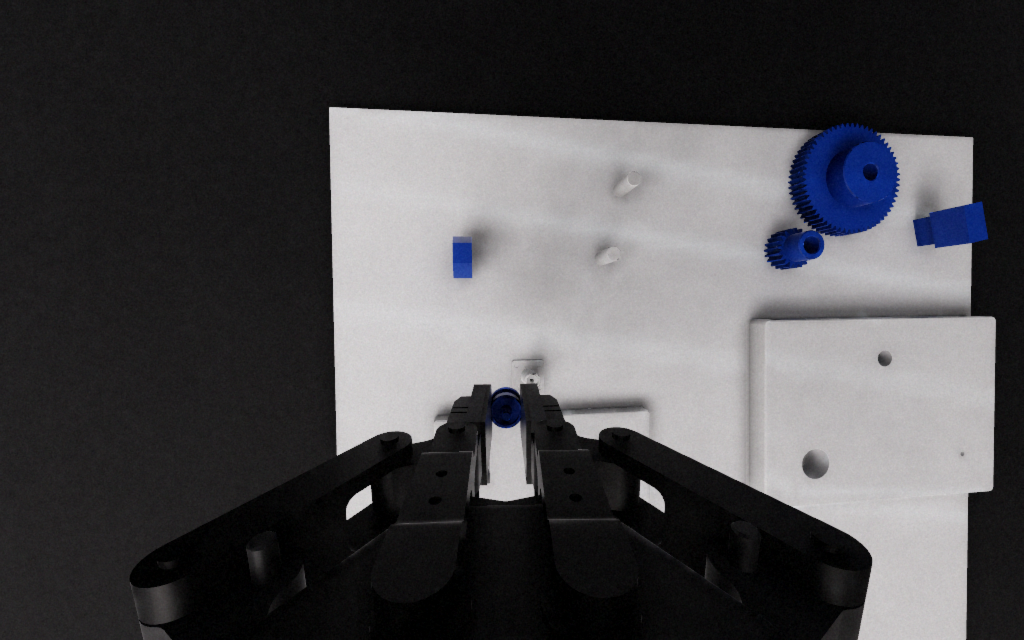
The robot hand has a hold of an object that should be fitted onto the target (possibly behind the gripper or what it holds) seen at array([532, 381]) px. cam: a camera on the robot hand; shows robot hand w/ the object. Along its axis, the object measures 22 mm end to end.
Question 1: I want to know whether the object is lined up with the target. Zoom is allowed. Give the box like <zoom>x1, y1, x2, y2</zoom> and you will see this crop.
<zoom>420, 300, 570, 450</zoom>
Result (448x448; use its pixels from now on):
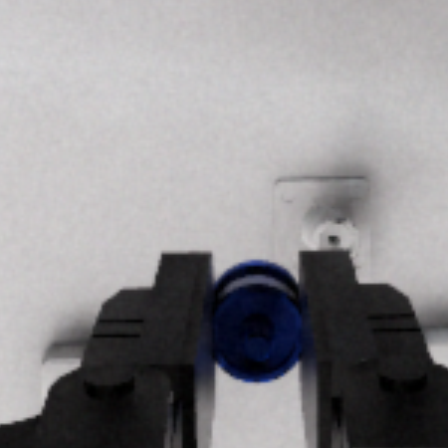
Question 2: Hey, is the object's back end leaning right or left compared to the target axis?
left
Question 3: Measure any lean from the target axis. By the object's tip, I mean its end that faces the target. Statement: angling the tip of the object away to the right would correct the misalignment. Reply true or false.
false
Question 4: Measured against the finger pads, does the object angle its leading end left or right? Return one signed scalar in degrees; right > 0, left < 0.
0
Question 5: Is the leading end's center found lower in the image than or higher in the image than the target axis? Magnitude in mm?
lower, 4 mm
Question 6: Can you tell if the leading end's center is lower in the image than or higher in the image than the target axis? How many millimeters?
lower, 4 mm
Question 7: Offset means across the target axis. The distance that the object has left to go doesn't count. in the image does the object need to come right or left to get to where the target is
right
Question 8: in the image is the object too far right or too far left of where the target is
too far left
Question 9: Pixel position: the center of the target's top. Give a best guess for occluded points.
(337, 242)
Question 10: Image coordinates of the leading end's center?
(256, 308)
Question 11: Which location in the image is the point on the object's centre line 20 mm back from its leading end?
(257, 344)
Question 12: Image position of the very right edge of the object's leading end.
(306, 308)
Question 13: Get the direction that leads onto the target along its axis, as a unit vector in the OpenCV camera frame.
[-0.12, -0.02, 0.99]
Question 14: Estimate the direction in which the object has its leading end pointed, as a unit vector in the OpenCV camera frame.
[-0.02, -0.01, 1.00]
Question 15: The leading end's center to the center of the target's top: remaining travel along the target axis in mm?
Can't tell exactly from nearly end-on: roughly 23 to 44 mm. A look from the side would settle it.
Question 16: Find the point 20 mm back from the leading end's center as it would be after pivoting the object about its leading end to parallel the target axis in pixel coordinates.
(272, 346)
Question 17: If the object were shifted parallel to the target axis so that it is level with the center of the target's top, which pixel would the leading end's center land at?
(239, 268)
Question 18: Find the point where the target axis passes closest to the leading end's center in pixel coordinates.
(370, 277)
